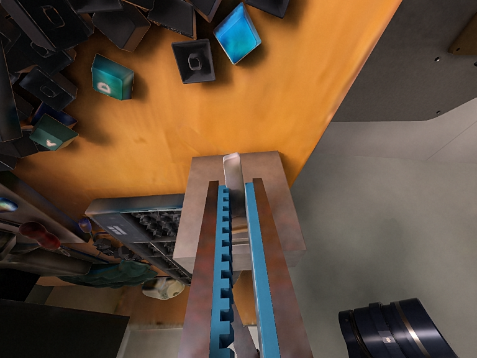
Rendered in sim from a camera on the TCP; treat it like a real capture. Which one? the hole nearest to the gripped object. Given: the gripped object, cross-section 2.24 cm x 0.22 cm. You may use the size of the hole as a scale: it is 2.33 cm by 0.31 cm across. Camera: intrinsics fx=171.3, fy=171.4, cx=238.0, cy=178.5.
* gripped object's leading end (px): [240, 231]
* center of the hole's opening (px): [241, 241]
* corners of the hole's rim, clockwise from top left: [221, 240], [261, 237], [262, 243], [220, 245]
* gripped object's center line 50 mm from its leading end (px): [235, 175]
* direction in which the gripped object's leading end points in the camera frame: [0.05, 0.63, 0.77]
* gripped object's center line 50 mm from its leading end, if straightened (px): [233, 173]
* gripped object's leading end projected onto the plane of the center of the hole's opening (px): [240, 232]
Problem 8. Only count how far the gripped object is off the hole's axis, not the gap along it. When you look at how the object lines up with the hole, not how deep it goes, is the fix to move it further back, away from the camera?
No
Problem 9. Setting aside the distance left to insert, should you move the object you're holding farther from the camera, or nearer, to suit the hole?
Nearer
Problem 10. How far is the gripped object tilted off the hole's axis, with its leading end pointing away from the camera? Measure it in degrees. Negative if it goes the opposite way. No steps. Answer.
1
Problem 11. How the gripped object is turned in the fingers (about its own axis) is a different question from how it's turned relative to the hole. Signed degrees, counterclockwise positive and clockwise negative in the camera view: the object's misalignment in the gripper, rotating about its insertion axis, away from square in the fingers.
6°
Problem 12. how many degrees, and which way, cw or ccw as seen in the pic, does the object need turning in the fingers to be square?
6° cw
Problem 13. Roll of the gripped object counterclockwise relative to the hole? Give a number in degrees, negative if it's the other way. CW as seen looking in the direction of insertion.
7
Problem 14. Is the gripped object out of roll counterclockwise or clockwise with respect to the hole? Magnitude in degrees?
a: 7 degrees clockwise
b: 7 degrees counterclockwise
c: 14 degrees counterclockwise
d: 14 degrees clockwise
b
